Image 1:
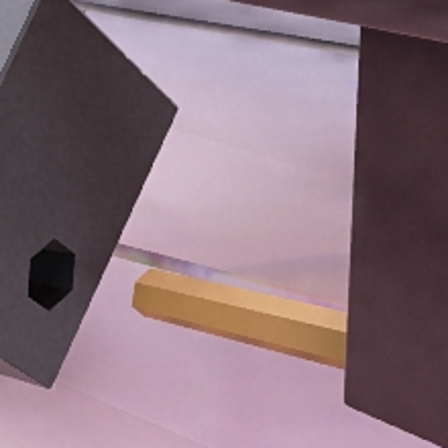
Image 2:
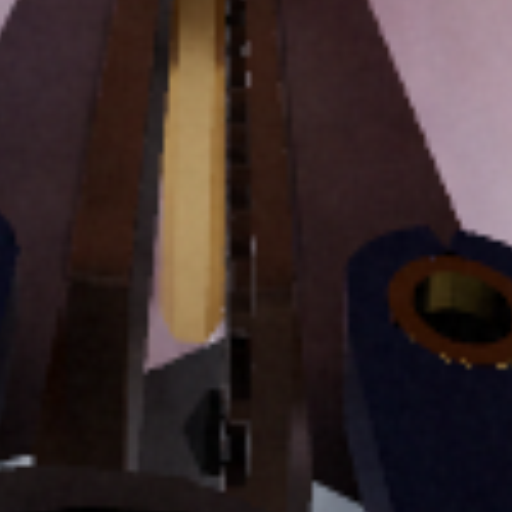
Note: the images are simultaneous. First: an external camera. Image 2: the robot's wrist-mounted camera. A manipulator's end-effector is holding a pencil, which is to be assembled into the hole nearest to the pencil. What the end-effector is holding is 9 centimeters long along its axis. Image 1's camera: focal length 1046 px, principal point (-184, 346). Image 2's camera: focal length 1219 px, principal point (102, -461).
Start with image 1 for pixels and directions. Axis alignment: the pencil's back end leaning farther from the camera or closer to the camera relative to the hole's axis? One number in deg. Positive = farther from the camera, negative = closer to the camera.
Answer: 3.3

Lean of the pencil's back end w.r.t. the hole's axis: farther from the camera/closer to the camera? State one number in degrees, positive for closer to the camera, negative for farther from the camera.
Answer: -3.3

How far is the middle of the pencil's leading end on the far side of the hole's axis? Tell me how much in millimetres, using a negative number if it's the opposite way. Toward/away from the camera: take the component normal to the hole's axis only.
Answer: 6

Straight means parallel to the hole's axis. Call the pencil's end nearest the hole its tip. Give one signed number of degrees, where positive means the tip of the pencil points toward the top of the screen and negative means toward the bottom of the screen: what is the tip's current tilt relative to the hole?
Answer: 3.1
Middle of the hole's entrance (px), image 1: (51, 274)
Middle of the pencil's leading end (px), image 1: (147, 292)
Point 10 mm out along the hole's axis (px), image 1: (108, 285)
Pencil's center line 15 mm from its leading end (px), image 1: (251, 317)
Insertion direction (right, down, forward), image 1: [-0.54, -0.18, 0.82]
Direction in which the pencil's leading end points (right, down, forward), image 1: [-0.58, -0.24, 0.78]
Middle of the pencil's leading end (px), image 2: (191, 316)
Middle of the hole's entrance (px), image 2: (229, 433)
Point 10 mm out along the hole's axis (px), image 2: (232, 369)
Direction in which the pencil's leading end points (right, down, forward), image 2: [0.01, 0.95, 0.31]
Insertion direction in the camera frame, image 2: [0.01, 0.92, 0.39]
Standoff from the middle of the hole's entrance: 11 mm
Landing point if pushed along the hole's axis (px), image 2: (189, 389)
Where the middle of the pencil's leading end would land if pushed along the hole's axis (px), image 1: (81, 280)
